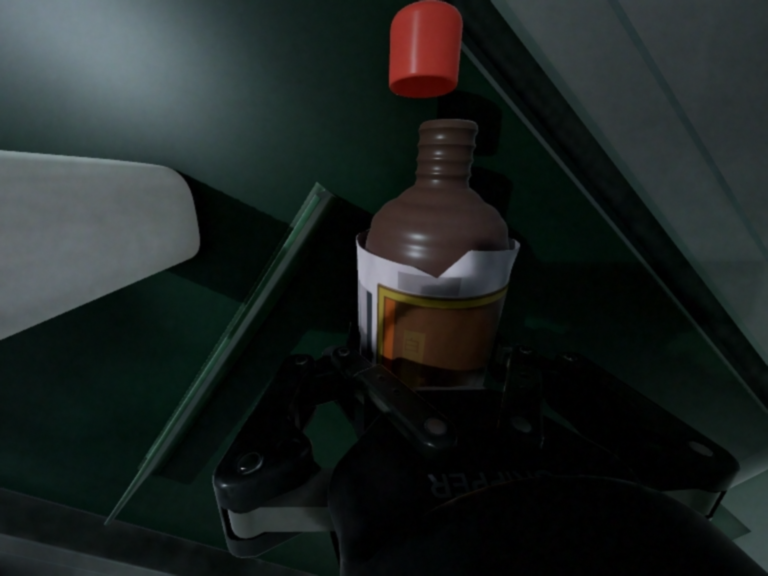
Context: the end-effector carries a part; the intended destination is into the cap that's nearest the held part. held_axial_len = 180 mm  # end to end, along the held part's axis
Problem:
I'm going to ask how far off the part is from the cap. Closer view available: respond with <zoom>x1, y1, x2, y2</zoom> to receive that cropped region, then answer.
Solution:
<zoom>230, 0, 600, 370</zoom>
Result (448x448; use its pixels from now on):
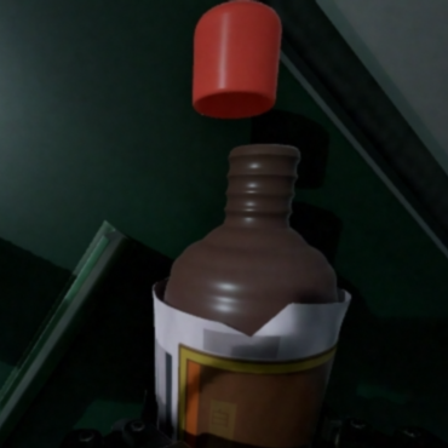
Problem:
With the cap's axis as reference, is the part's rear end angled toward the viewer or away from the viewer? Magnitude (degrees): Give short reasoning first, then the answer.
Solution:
Leading end at (264, 149)
50 mm back along its center line: (247, 294)
If it were straight, that would be at (250, 295)
The difference has a component of 1.0 px away from the viewer
At about 0.55 px/mm, that's 1.0 / 0.55 = 1.8 mm
Its rear end leans asin(1.8 / 50) = 2° that way, so its leading end points toward the viewer
=> 2 degrees away
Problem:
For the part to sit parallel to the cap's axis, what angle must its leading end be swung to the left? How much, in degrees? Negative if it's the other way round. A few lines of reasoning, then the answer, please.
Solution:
Leading end at (264, 149)
50 mm back along its center line: (247, 294)
If it were straight, that would be at (250, 295)
The difference has a component of 3.0 px to the left
At about 2.51 px/mm, that's 3.0 / 2.51 = 1.2 mm
Its rear end leans asin(1.2 / 50) = 1° that way, so its leading end points to the right
=> 1
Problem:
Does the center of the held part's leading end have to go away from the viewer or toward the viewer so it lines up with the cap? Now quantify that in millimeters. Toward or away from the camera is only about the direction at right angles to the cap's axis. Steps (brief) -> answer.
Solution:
Leading end at (264, 149), cap at (233, 106)
Gap along the axis ≈ 13.4 mm
Pushed straight in, it lands at (269, 100)
Its miss has a component of 4.0 px toward the viewer
Scale that way ≈ 1.06 px/mm
Offset = 4.0 / 1.06 = 3.8 mm
=> 3.8 mm away
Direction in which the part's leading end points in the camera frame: [0.03, -0.90, -0.42]
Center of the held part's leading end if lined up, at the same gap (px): (230, 152)
